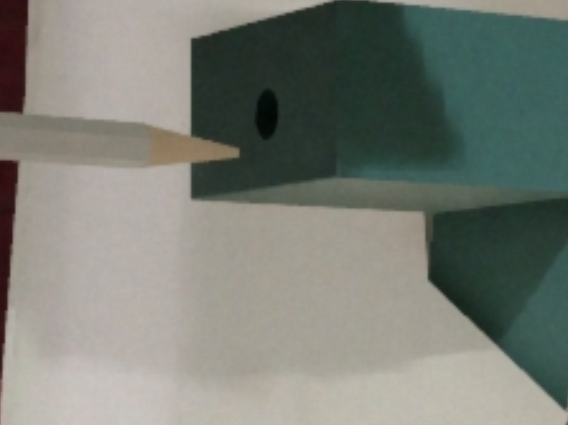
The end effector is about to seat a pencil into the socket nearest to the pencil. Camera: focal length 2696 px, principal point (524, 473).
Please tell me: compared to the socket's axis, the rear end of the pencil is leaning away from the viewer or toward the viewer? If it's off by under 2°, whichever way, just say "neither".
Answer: neither
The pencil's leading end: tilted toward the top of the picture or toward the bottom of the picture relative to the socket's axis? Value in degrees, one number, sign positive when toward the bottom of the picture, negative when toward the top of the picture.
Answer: 0
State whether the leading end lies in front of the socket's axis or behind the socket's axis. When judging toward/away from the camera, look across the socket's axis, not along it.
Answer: Behind
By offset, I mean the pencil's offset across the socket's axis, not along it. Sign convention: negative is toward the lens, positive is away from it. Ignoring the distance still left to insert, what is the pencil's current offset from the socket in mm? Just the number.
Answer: 3
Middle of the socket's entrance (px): (266, 114)
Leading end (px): (237, 153)
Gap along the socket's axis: 3 mm
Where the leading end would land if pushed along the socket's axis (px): (254, 154)
